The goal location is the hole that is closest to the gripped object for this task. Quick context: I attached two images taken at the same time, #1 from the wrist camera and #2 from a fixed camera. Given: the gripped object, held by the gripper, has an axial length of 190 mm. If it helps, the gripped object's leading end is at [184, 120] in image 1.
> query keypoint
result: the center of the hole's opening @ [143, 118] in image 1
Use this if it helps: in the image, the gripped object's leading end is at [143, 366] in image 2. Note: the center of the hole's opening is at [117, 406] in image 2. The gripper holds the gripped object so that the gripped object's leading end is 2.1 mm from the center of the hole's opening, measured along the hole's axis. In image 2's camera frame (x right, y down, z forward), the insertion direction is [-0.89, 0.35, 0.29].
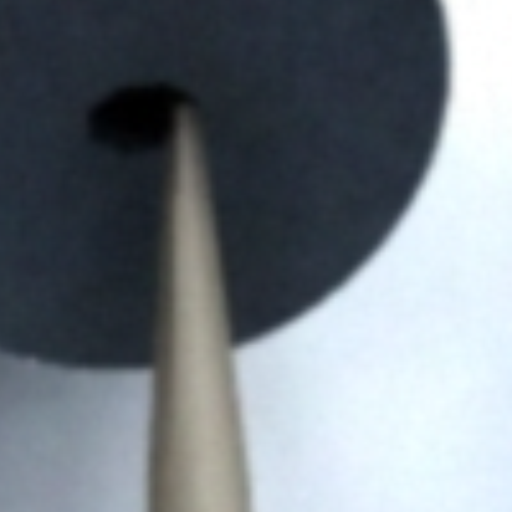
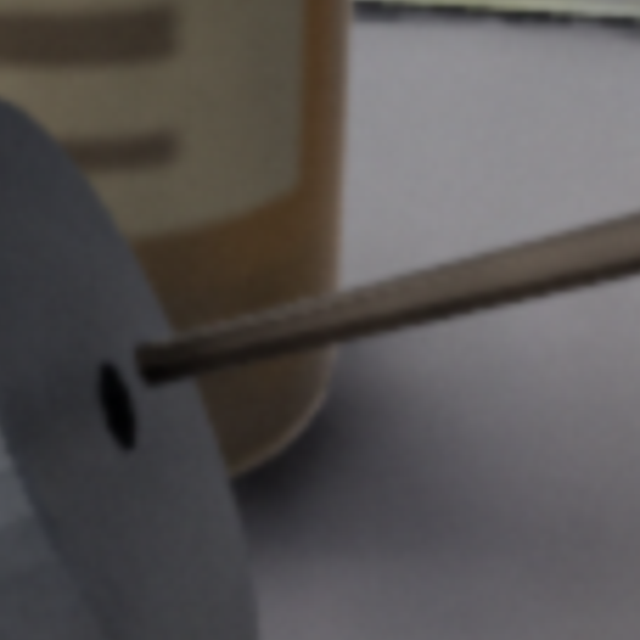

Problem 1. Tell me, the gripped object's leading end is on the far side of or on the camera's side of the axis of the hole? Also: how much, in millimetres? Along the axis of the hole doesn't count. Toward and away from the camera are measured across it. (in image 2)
far side, 2.0 mm
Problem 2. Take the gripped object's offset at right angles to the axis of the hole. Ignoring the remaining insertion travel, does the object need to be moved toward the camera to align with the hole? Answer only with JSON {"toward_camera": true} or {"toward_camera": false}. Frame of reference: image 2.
{"toward_camera": true}
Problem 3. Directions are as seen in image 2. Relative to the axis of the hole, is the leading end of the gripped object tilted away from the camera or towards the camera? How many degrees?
away, 5.1 degrees
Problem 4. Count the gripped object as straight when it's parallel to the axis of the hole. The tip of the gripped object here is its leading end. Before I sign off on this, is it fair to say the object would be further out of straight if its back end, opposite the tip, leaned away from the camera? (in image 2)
No
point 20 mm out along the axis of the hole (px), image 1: [191, 277]
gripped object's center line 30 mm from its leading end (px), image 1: [196, 421]
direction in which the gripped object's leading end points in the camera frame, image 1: [-0.01, -0.68, 0.73]
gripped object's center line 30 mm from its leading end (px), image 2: [593, 253]
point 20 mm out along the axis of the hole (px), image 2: [402, 289]
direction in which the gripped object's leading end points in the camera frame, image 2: [-0.91, 0.21, 0.37]
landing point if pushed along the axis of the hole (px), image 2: [114, 378]
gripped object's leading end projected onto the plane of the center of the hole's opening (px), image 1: [179, 105]
